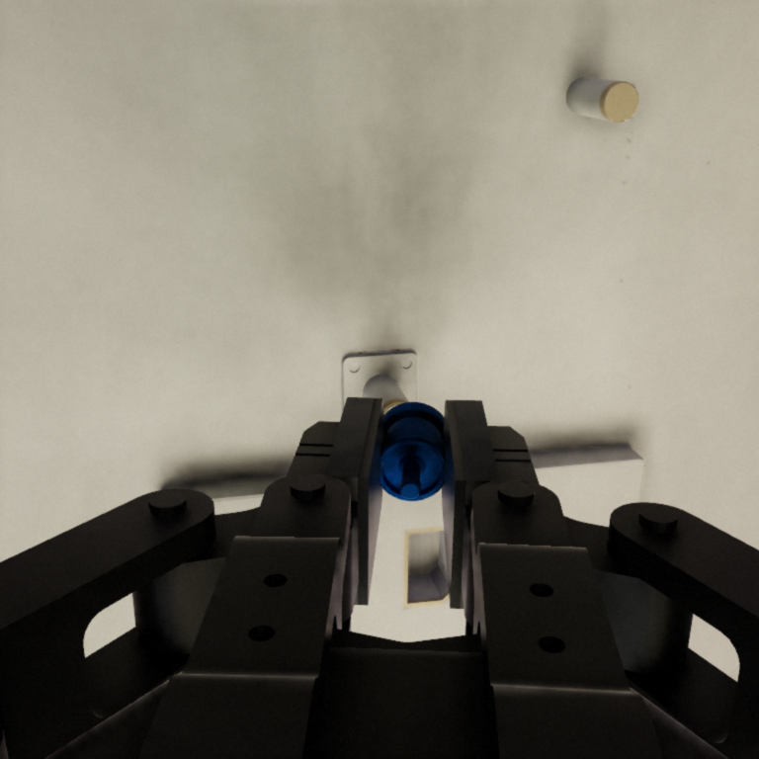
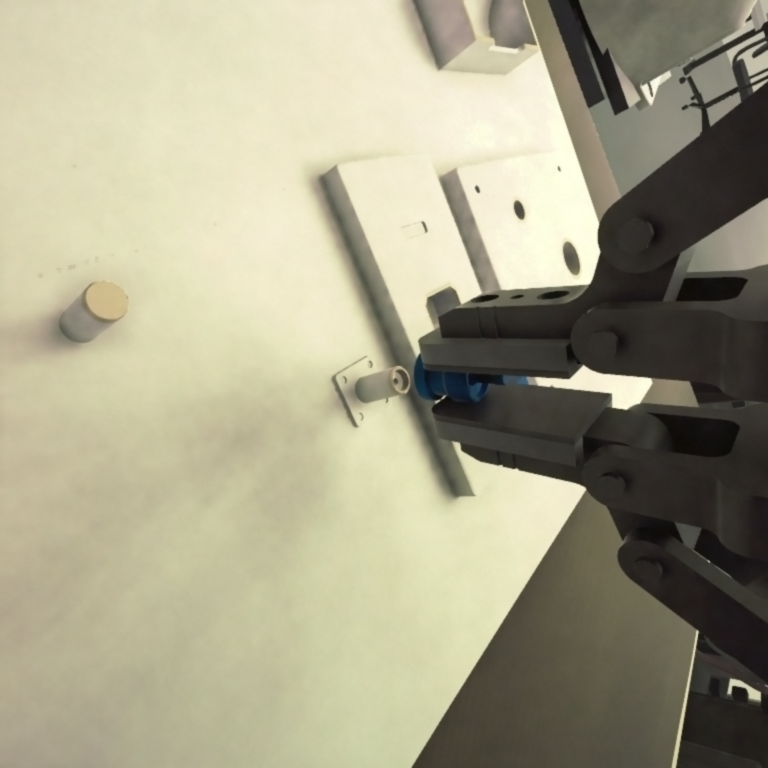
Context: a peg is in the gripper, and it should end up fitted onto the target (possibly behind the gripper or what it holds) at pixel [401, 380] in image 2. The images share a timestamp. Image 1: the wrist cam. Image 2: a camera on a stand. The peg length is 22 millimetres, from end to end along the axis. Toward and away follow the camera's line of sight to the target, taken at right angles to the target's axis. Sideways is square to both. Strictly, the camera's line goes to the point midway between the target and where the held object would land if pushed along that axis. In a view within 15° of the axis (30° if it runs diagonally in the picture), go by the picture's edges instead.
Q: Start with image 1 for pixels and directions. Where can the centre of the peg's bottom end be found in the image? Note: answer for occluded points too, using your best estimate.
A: (414, 431)
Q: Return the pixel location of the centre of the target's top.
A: (397, 418)
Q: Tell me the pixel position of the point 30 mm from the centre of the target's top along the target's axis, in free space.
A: (434, 487)
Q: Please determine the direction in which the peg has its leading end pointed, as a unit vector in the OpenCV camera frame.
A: [0.06, -0.42, 0.91]
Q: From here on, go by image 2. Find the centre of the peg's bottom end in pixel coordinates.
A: (427, 373)
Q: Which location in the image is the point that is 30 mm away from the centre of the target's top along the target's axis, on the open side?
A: (490, 358)
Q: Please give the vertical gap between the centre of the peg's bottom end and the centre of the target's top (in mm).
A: 11.8 mm
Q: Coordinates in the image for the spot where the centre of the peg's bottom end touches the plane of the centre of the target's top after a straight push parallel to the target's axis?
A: (395, 381)
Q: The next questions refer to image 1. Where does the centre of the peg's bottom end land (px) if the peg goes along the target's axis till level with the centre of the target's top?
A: (400, 408)
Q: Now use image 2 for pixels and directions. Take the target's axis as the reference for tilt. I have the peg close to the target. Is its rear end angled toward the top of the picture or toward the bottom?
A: Bottom
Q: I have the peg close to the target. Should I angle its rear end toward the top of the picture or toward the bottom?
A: Top
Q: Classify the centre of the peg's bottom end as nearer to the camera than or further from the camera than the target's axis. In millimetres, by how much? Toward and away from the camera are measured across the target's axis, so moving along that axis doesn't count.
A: nearer, 2.5 mm
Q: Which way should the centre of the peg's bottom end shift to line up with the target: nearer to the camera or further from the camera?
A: further
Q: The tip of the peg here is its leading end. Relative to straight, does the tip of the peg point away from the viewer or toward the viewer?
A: toward
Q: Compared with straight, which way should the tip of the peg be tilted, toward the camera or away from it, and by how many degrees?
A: Away from the camera, 6°
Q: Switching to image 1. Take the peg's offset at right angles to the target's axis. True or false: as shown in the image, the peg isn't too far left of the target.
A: True
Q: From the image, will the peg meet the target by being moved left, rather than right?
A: Yes
